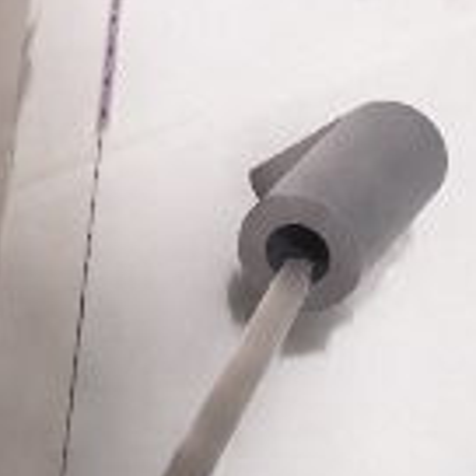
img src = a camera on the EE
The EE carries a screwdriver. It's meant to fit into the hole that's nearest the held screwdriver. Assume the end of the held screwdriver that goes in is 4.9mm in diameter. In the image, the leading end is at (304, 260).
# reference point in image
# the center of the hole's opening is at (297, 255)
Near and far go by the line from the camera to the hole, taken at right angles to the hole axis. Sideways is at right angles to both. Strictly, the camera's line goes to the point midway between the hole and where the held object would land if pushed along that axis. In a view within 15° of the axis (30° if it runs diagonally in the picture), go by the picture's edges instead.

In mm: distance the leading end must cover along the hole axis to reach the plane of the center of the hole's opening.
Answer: 3 mm

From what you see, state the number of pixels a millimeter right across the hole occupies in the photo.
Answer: 7.1

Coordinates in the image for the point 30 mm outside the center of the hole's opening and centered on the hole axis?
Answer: (206, 353)

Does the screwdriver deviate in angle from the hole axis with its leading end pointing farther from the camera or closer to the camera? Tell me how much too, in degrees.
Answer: 8° farther

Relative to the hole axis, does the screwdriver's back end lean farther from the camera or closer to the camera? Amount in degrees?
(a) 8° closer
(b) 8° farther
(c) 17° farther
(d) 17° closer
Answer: a

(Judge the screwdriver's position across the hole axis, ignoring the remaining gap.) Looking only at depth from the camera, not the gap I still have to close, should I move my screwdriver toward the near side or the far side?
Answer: Toward the far side.

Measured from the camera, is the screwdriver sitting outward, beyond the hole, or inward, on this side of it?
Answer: Inward

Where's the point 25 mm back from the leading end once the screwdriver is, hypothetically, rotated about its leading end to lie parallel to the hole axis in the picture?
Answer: (229, 343)

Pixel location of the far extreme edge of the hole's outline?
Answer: (278, 276)

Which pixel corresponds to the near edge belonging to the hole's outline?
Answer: (317, 232)

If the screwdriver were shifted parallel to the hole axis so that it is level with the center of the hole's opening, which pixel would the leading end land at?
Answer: (312, 251)

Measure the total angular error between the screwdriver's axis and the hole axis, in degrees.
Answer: 10
